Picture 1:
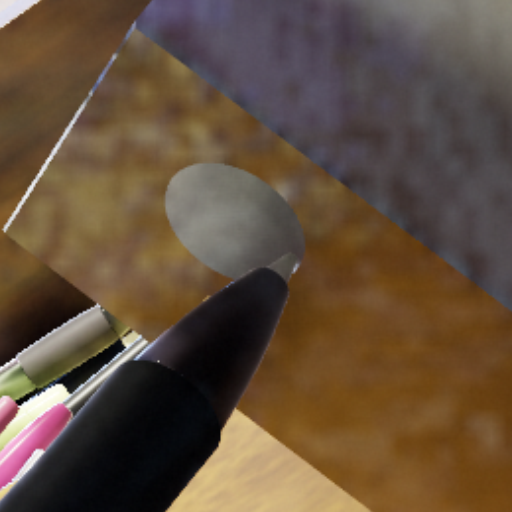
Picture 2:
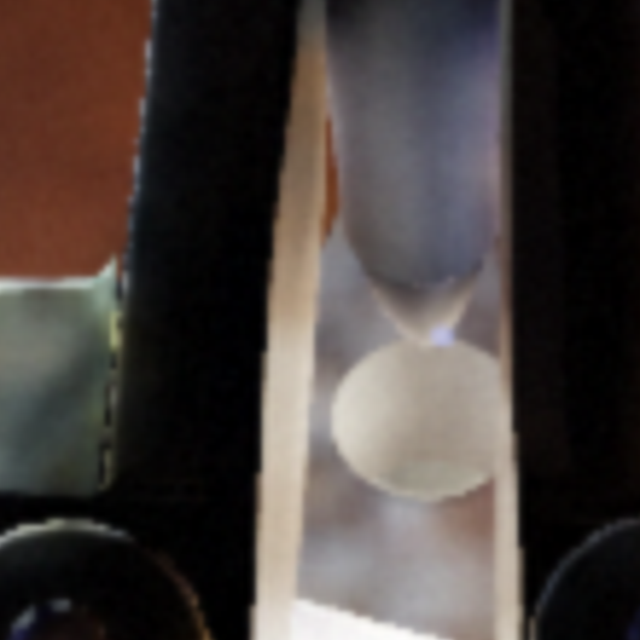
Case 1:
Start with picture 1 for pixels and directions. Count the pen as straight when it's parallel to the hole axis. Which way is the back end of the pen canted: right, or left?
It's canted left.
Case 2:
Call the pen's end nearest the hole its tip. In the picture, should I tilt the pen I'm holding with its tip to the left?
Yes
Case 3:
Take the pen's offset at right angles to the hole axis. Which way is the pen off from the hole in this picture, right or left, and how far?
Right, 6.2 mm
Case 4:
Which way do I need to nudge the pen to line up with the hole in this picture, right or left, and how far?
Left, 6.2 mm
